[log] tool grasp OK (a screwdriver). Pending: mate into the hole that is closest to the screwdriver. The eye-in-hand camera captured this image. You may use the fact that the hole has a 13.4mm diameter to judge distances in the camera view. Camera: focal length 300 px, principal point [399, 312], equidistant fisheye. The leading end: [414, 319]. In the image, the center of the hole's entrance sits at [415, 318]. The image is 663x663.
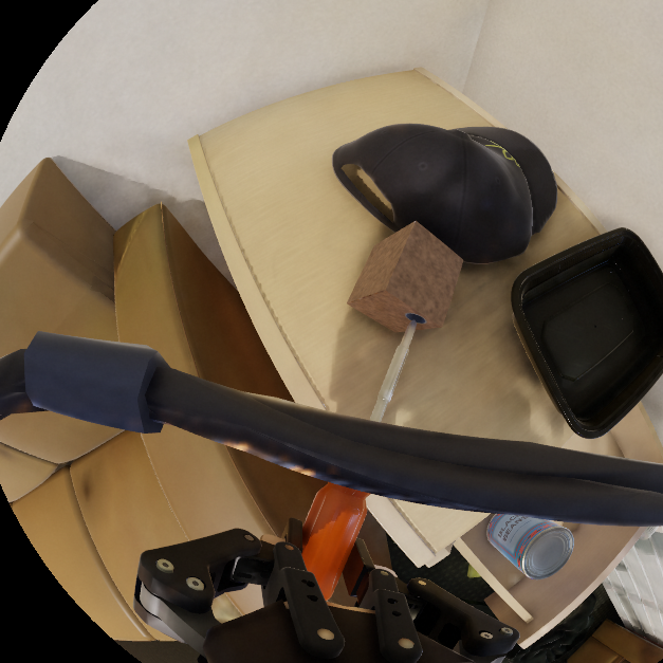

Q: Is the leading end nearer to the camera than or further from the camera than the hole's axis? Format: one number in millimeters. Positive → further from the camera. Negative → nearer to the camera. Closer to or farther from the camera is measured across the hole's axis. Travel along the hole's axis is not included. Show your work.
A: Leading end at [414, 319], hole at [415, 318]
Gap along the axis ≈ 0.7 mm
Pushed straight in, it lands at [414, 319]
Its miss has a component of 0.9 px further from the camera
Scale that way ≈ 0.53 px/mm
Offset = 0.9 / 0.53 = 1.7 mm
Answer: 1.7
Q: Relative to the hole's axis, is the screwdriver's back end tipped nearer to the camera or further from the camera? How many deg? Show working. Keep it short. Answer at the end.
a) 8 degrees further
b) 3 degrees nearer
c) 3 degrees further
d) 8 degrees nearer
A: If it were straight, the screwdriver would be seen about 70° from end-on
It's seen about 62° from end-on
Its back end leans 70 - 62 = 8° nearer to the camera, so its leading end points further from the camera
Answer: d
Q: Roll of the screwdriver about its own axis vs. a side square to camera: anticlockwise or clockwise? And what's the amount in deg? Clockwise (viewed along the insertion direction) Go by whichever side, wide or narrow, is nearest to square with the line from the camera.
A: Unclear from this view: somewhere between 42 degrees clockwise and 0 degrees. A closer look or another angle would help.
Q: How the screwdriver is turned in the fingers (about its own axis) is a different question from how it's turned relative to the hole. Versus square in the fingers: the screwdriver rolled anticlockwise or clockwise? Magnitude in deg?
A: Can't tell exactly from this view: probably between 22 degrees clockwise and 20 degrees anticlockwise. A closer look or another angle would help.
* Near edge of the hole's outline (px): [417, 314]
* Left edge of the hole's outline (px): [406, 314]
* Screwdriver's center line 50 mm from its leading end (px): [387, 389]
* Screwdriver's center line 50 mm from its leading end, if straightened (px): [387, 391]
